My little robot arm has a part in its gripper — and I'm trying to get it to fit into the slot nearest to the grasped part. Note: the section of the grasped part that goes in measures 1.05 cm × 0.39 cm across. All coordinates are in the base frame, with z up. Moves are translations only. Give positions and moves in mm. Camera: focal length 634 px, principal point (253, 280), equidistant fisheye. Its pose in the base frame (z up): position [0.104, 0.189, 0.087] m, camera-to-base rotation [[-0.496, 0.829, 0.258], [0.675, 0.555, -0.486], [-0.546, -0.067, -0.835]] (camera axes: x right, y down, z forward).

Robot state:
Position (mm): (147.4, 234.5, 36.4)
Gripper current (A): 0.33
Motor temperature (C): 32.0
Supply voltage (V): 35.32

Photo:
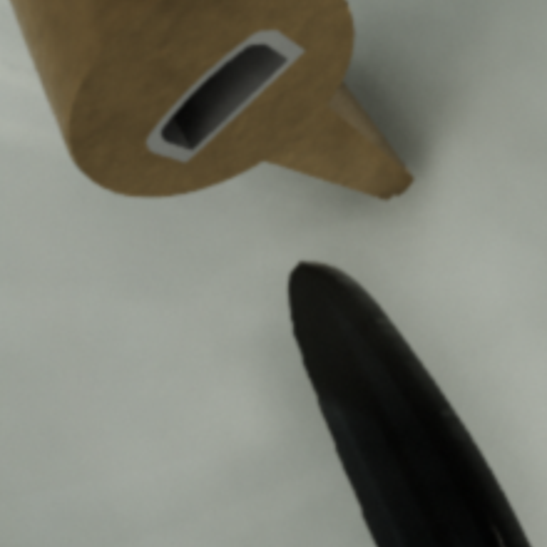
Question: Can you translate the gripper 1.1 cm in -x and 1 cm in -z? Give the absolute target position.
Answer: (136.4, 234.5, 26.4)
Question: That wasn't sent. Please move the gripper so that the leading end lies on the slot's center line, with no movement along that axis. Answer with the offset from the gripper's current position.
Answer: (-6.2, 2.4, 12.7)
